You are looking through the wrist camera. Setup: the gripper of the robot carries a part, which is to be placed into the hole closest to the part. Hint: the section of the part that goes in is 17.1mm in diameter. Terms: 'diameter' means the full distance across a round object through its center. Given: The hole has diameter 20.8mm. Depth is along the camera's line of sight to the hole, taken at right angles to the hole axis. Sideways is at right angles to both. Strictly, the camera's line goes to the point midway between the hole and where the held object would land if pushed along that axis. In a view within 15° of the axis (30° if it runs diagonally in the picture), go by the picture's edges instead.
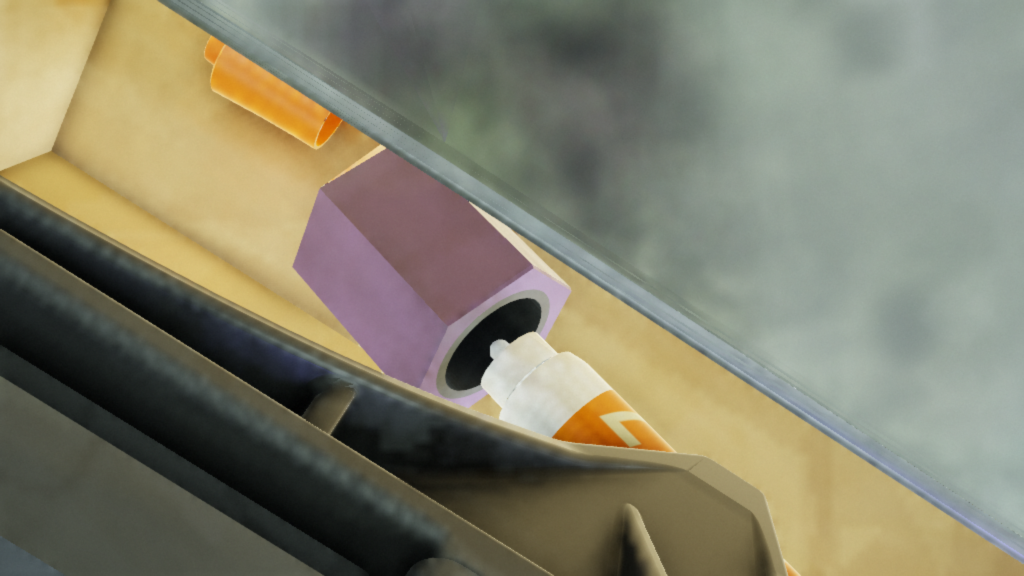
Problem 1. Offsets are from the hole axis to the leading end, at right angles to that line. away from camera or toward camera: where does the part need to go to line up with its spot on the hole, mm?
away from camera, 5.2 mm
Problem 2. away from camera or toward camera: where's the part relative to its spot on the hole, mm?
toward camera, 5.2 mm
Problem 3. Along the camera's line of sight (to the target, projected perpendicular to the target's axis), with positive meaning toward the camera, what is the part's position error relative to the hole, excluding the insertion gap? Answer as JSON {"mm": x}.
{"mm": 5.2}
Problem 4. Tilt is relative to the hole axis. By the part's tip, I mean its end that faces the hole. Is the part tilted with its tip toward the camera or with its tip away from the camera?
It's tilted 6° with its tip toward the camera.
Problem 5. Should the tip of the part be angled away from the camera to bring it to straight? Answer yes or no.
yes
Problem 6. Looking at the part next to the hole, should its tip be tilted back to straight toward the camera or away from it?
Its tip should be tilted back away from the camera.
